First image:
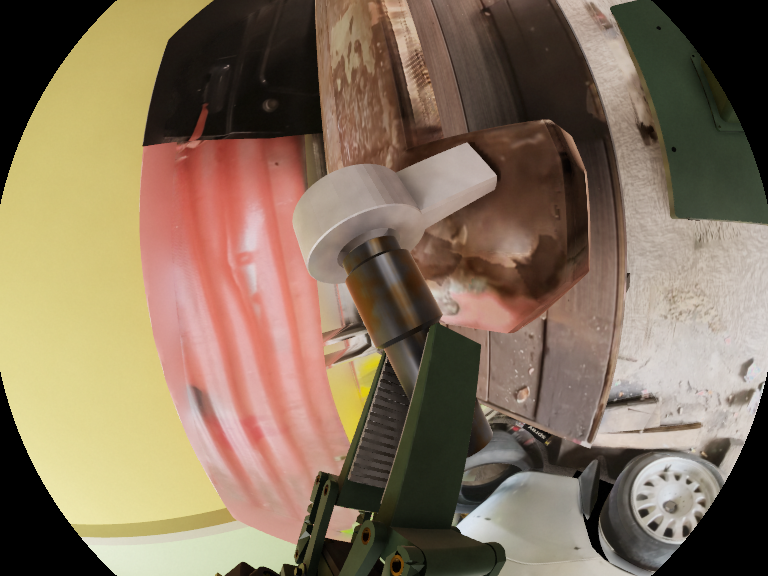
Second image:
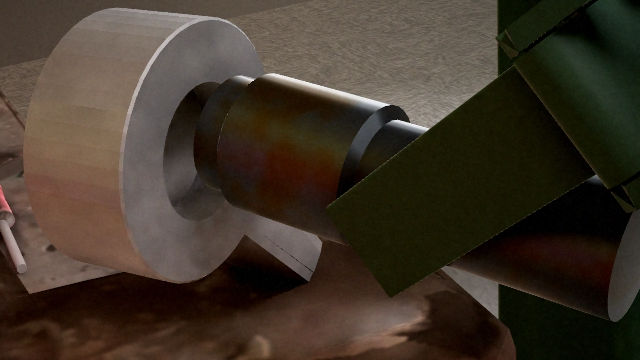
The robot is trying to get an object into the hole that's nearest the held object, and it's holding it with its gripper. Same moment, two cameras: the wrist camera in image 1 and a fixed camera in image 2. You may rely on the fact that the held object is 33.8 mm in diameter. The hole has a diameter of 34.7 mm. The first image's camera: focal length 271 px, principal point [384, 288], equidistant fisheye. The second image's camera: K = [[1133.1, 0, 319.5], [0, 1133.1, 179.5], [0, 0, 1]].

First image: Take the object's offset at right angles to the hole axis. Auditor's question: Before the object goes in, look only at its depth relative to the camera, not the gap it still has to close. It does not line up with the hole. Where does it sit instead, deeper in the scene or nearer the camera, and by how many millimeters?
Nearer the camera, 7 mm
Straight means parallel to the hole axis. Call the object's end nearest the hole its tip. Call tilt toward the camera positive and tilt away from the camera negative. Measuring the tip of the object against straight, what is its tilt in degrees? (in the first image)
+7.4°
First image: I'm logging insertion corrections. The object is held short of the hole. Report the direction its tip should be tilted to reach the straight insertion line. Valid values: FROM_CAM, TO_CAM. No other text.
FROM_CAM
